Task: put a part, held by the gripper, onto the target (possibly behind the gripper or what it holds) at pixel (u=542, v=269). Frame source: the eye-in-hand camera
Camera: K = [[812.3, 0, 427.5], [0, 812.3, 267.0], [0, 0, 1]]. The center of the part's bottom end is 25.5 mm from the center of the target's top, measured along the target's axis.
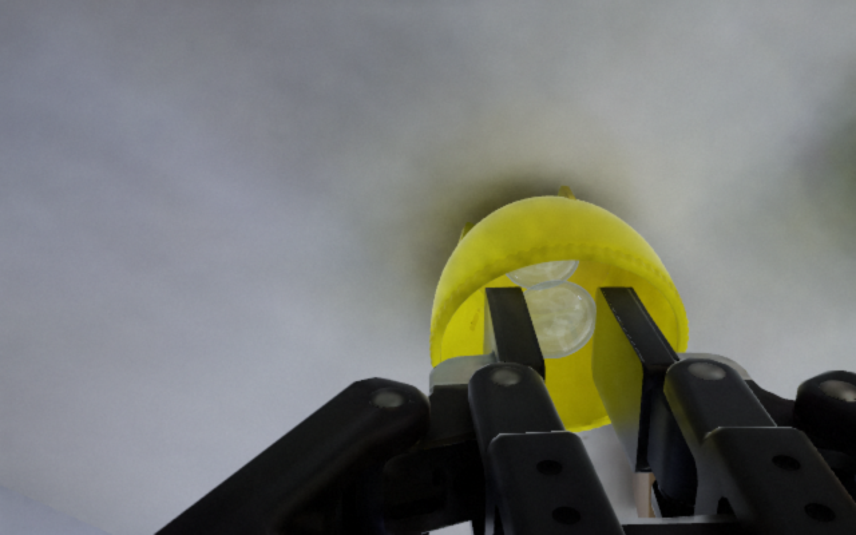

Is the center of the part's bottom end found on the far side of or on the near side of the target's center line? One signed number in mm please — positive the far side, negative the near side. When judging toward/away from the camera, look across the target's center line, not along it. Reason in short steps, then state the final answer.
Leading end at [550, 312], target at [542, 269]
Gap along the axis ≈ 25.5 mm
Pushed straight on, it lands at [537, 240]
Its miss has a component of 29.0 px to the near side
Scale that way ≈ 3.21 px/mm
Offset = 29.0 / 3.21 = 9.0 mm
Answer: -9.0
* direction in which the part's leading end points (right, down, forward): [-0.03, -0.61, 0.79]
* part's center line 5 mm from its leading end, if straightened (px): [553, 328]
